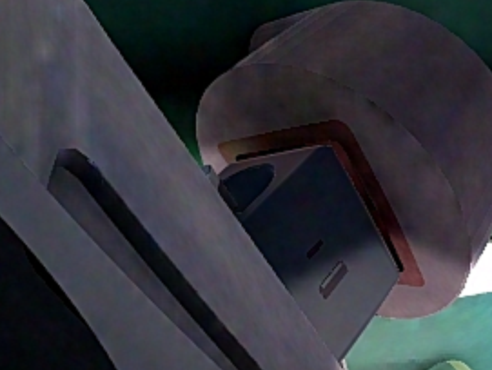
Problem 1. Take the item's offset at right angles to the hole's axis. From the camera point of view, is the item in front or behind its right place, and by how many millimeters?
In front, 2 mm

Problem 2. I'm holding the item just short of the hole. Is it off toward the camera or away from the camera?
It's off toward the camera.
